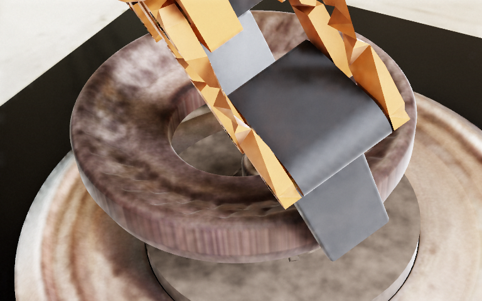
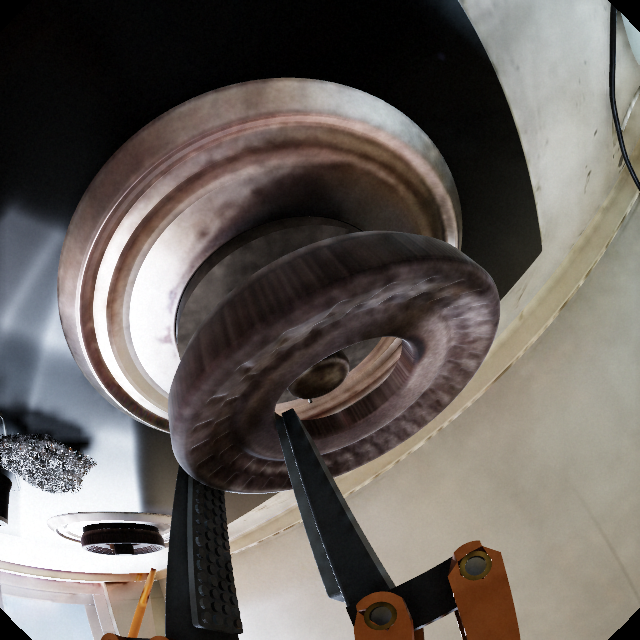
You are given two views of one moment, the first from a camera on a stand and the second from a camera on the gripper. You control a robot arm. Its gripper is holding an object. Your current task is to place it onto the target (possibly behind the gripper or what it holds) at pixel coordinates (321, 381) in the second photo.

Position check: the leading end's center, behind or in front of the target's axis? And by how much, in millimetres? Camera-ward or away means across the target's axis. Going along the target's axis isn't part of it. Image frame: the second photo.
In front, 10.6 mm

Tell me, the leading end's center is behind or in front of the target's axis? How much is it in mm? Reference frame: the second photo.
In front, 10.6 mm
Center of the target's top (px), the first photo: x=278, y=156
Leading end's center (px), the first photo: x=244, y=140
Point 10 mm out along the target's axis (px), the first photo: x=278, y=136
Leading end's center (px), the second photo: x=339, y=377
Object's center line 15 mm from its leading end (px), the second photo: x=358, y=410
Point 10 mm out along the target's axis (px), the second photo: x=331, y=400
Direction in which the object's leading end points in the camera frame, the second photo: [-0.39, -0.63, 0.67]
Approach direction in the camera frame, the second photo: [-0.40, -0.64, 0.66]
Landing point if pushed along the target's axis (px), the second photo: x=329, y=360
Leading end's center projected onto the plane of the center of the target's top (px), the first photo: x=245, y=157
